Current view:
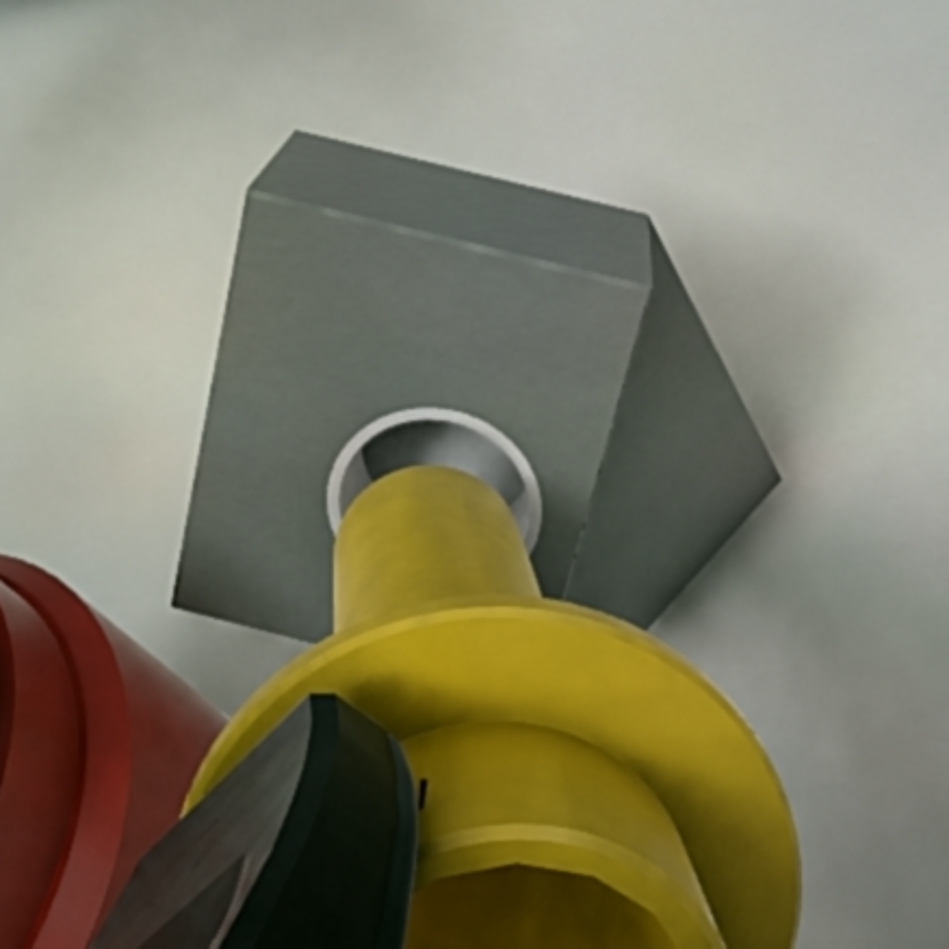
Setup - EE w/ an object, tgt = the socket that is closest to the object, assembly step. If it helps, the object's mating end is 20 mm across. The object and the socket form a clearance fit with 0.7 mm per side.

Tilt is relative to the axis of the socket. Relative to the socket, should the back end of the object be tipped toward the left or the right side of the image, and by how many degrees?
Toward the left side, 8 degrees

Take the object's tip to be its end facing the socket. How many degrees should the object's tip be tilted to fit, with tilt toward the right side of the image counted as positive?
8°

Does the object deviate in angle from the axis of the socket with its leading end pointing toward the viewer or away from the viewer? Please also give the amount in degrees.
10° away

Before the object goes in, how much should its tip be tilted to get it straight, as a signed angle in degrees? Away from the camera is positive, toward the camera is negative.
-10°

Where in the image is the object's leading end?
(427, 553)

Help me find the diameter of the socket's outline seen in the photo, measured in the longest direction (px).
192

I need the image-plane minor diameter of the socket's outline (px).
170

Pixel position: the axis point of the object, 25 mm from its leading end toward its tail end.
(444, 652)

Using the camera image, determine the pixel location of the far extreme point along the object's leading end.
(409, 640)

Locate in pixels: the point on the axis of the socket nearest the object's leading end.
(424, 544)

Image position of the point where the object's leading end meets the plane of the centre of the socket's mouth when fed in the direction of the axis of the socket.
(436, 515)
